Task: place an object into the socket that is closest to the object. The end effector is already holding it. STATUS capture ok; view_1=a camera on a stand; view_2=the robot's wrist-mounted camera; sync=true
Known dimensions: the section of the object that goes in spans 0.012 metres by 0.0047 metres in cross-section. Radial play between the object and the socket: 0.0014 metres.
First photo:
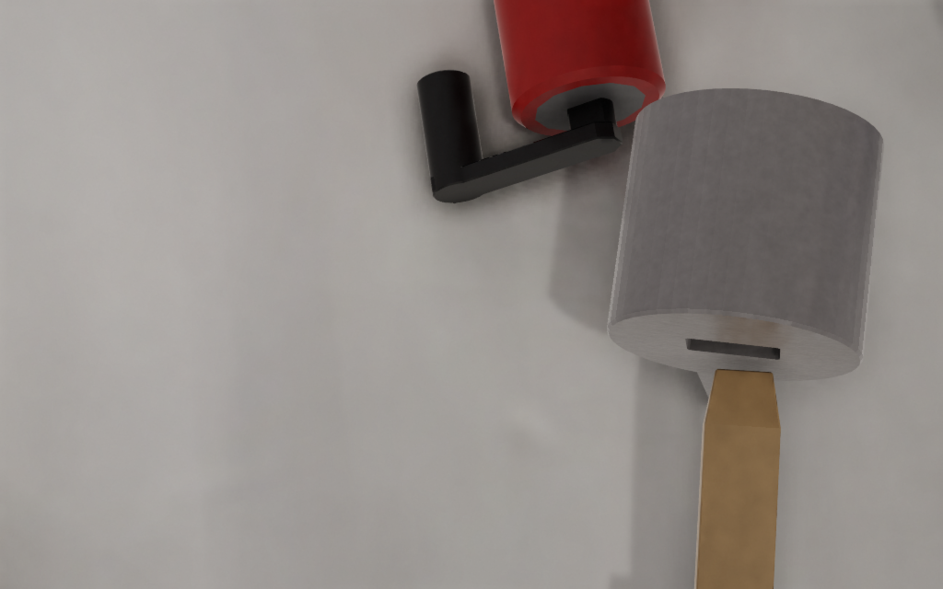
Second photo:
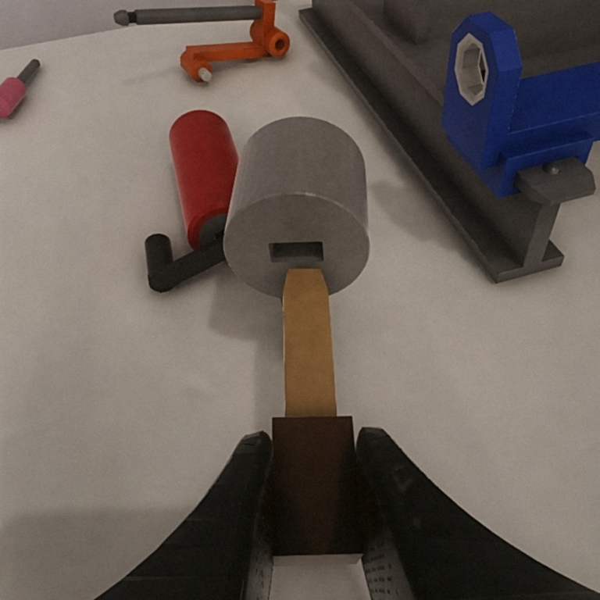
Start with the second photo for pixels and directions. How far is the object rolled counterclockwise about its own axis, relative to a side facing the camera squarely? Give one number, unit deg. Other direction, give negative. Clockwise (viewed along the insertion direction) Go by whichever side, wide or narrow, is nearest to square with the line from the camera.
-4
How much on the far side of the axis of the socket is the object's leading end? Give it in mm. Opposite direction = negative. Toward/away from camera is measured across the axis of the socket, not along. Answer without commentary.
4.5
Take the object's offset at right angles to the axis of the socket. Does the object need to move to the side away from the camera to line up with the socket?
No
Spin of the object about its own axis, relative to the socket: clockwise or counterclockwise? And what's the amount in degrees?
clockwise, 6°
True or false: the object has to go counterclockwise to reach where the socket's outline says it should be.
True.
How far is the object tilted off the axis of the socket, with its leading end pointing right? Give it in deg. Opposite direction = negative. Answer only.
-4
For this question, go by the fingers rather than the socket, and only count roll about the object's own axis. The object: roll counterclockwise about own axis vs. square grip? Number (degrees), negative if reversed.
-3
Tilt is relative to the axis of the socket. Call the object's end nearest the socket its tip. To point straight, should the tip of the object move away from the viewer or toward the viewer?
away
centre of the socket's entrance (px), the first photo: (732, 349)
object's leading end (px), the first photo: (744, 370)
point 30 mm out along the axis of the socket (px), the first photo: (710, 537)
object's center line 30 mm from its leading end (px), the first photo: (734, 559)
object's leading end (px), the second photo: (304, 270)
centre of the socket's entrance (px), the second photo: (296, 252)
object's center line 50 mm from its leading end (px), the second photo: (311, 445)
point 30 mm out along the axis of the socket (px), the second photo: (290, 339)
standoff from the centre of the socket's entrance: 2.2 mm
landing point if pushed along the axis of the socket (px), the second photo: (304, 264)
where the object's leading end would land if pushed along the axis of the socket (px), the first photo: (745, 357)
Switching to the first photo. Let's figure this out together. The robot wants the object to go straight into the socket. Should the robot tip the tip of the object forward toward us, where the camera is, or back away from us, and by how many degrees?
Back away from us, 8 degrees.
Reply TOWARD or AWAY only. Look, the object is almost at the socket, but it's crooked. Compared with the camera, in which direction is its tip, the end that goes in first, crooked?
TOWARD
